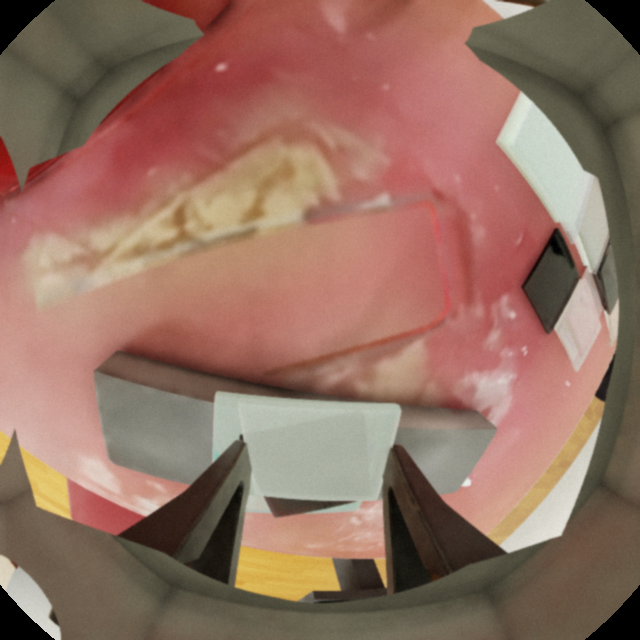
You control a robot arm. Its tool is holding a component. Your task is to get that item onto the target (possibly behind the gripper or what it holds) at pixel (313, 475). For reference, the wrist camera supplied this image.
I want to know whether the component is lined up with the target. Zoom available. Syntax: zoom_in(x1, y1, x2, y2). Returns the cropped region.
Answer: zoom_in(140, 200, 490, 550)
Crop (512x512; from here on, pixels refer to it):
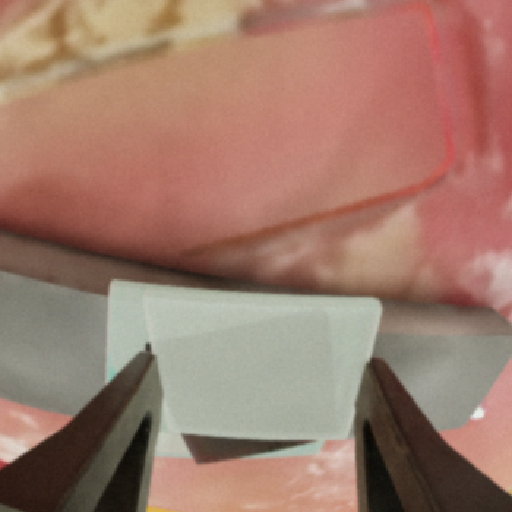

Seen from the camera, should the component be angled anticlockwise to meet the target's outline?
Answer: Yes

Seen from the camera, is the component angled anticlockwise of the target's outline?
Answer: No

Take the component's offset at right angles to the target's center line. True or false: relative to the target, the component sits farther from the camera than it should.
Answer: False

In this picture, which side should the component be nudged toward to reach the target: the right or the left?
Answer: It should be nudged toward the left.

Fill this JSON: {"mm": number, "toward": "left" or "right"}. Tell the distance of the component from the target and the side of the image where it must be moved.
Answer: {"mm": 3, "toward": "left"}

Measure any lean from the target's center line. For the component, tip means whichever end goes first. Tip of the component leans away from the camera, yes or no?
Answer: No

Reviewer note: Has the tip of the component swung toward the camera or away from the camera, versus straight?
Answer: The tip has swung 3° toward the camera.

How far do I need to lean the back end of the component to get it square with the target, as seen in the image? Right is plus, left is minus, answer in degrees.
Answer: 13°

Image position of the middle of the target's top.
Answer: (254, 403)

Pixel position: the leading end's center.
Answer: (259, 375)

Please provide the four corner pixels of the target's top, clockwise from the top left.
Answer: (143, 350), (329, 309), (339, 435), (195, 468)

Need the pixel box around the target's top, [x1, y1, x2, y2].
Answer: [143, 309, 339, 468]

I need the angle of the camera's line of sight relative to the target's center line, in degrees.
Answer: 48°

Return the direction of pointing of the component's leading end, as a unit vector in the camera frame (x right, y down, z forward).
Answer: [0.03, -0.36, 0.93]

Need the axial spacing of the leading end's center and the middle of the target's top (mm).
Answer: 8 mm

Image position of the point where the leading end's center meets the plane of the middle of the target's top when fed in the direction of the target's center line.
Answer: (254, 355)
